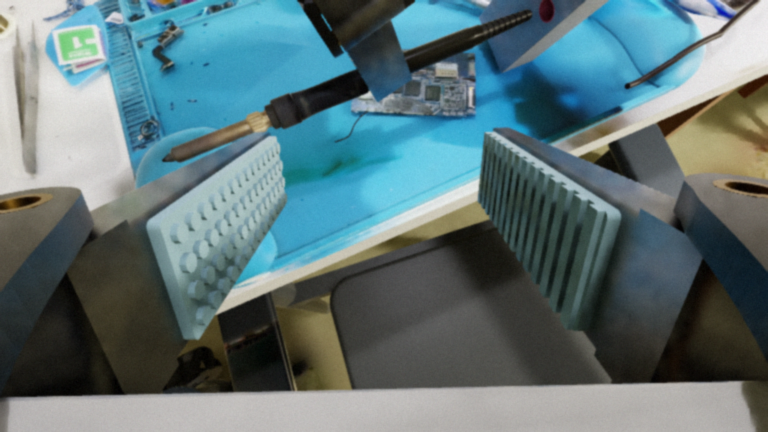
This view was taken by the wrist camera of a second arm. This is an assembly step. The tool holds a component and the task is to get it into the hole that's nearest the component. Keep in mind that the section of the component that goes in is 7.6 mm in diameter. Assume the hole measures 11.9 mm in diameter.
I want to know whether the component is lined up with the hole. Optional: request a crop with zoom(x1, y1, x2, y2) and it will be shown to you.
zoom(470, 0, 570, 100)
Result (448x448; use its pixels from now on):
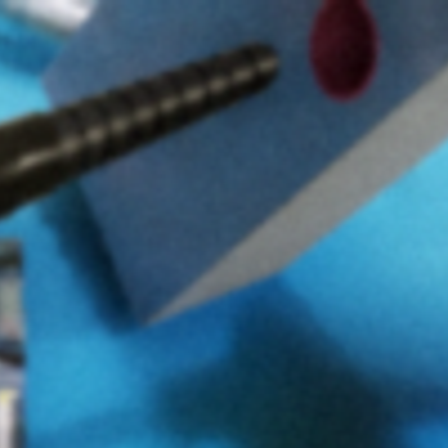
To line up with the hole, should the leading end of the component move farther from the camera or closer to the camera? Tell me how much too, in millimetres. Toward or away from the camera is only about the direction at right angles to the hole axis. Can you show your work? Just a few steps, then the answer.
Leading end at [267, 63], hole at [343, 48]
Gap along the axis ≈ 6.4 mm
Pushed straight in, it lands at [306, 48]
Its miss has a component of 37.5 px farther from the camera
Scale that way ≈ 5.42 px/mm
Offset = 37.5 / 5.42 = 6.9 mm
Answer: closer, 6.9 mm
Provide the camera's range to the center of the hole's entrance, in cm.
26.1 cm
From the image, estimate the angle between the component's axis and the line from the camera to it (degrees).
52°
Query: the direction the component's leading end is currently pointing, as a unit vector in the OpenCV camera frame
[0.90, -0.42, 0.13]
